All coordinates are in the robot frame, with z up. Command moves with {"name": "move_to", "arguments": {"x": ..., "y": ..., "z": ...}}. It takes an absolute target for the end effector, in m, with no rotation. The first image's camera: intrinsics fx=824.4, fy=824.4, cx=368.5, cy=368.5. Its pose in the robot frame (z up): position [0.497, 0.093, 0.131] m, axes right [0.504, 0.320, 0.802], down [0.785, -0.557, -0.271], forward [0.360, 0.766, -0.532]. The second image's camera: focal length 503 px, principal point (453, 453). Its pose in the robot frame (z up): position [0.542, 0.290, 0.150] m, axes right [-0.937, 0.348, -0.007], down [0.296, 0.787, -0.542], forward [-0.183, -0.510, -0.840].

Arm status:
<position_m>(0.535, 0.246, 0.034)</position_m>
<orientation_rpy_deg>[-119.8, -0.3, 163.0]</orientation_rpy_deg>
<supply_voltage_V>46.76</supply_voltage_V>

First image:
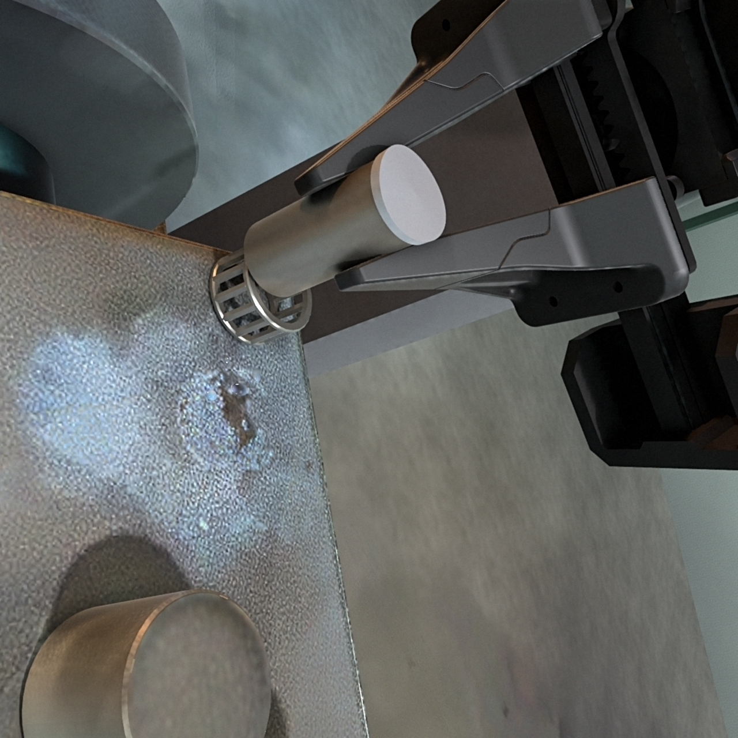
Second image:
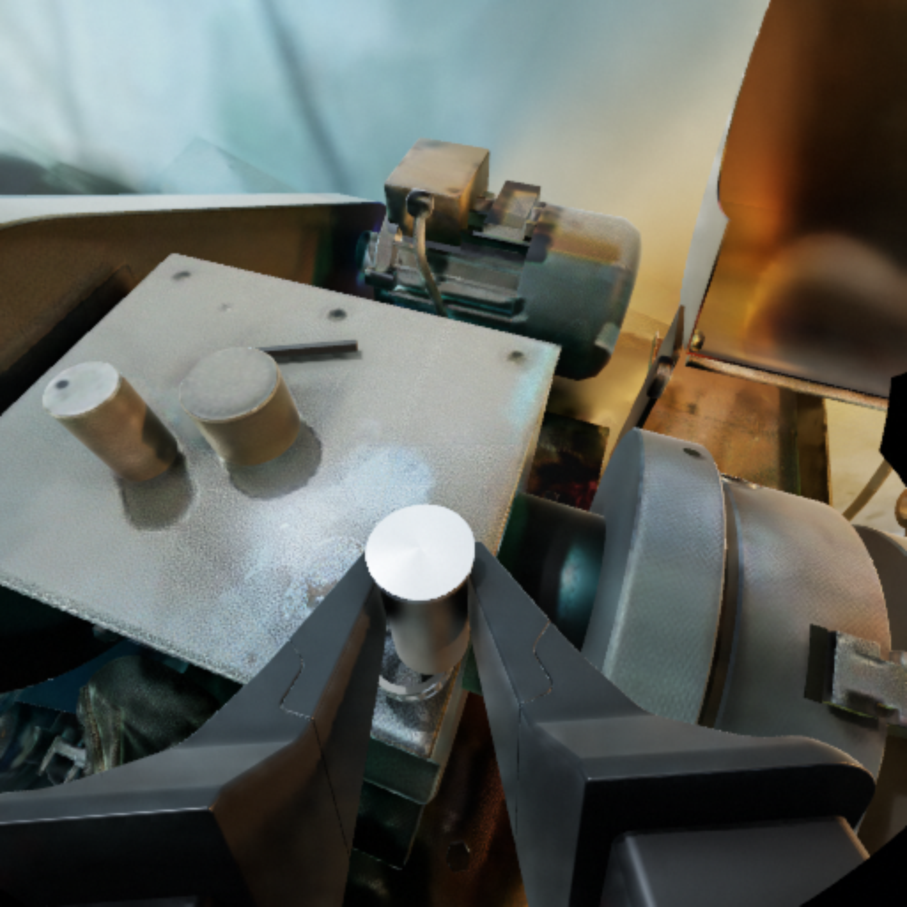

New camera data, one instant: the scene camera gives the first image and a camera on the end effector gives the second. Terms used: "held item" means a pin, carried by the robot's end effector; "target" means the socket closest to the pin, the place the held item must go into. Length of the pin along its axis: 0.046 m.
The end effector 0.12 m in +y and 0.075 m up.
{"name": "move_to", "arguments": {"x": 0.535, "y": 0.366, "z": 0.109}}

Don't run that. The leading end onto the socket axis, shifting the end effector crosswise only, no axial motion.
{"name": "move_to", "arguments": {"x": 0.542, "y": 0.245, "z": 0.034}}
